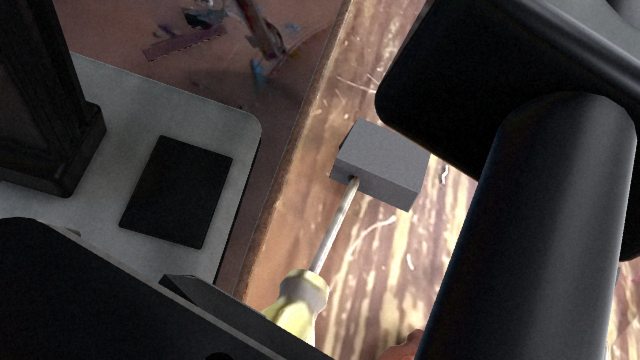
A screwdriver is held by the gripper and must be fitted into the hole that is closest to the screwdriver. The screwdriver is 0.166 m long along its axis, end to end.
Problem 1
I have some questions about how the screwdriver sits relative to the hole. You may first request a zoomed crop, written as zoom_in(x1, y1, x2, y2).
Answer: zoom_in(300, 120, 400, 220)
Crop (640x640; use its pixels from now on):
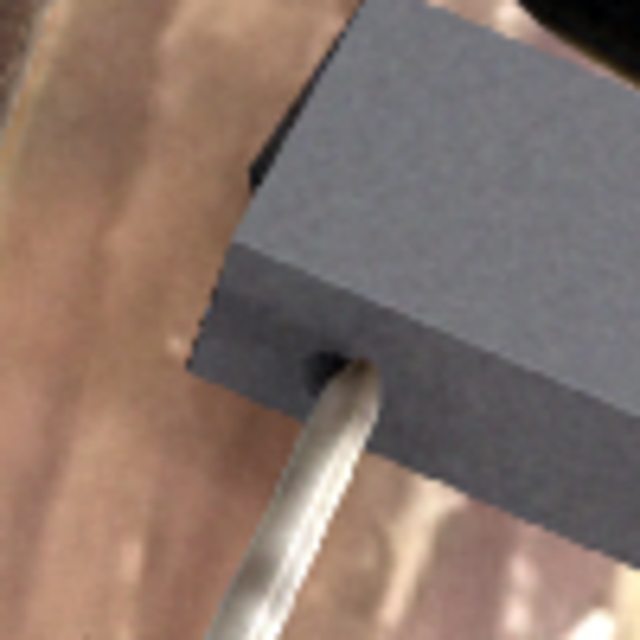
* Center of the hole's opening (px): (331, 379)
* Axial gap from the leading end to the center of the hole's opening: 0.8 mm

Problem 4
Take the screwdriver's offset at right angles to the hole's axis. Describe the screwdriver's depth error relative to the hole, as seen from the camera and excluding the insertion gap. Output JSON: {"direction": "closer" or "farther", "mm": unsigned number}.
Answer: {"direction": "closer", "mm": 4.1}

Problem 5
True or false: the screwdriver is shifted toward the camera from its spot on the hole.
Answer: True
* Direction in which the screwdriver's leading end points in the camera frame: [0.35, -0.61, 0.72]
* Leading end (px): (368, 362)
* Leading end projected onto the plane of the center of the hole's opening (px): (371, 356)
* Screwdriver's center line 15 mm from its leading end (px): (313, 478)
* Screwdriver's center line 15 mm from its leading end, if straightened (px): (315, 477)
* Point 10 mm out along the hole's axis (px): (295, 453)
